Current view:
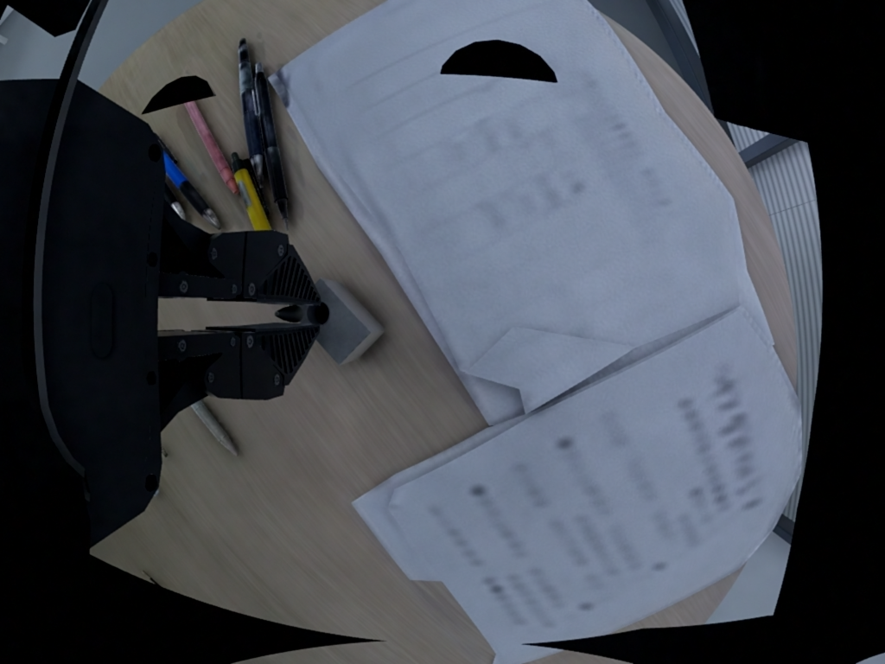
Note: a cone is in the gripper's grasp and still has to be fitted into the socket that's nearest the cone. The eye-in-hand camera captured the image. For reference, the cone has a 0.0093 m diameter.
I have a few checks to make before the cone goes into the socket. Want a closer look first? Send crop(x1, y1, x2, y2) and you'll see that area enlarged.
crop(270, 270, 370, 370)
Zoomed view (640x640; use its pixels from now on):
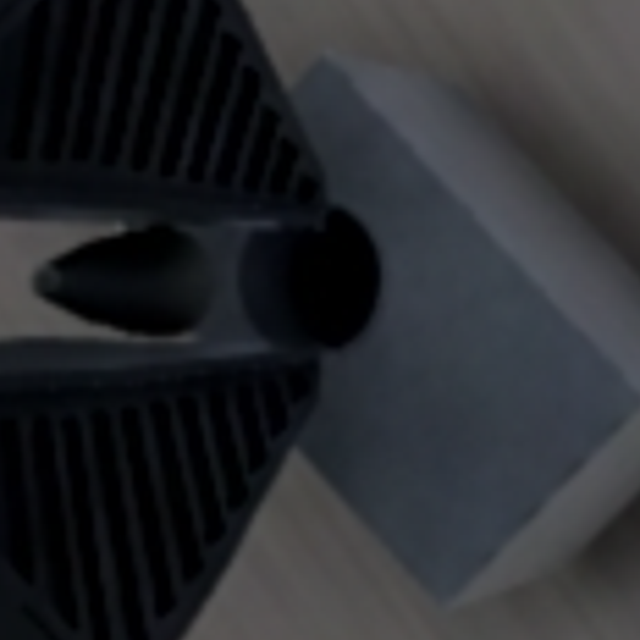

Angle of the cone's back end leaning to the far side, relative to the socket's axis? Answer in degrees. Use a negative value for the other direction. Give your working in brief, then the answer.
If it were straight, the cone would be seen about 26° from end-on
It's seen about 29° from end-on
Its back end leans 29 - 26 = 3° to the far side, so its leading end points to the near side
=> +3

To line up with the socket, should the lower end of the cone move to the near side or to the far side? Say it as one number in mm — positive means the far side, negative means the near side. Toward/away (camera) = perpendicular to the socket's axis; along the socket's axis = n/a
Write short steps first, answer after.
Leading end at (166,282), socket at (308,277)
Gap along the axis ≈ 15.9 mm
Pushed straight in, it lands at (243,283)
Its miss has a component of 64.7 px to the far side
Scale that way ≈ 10.15 px/mm
Offset = 64.7 / 10.15 = 6.4 mm
=> -6.4
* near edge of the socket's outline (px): (381,278)
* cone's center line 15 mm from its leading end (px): (76,281)
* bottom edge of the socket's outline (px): (307,357)
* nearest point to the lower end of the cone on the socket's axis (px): (234,276)
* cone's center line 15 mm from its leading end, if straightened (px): (84,282)
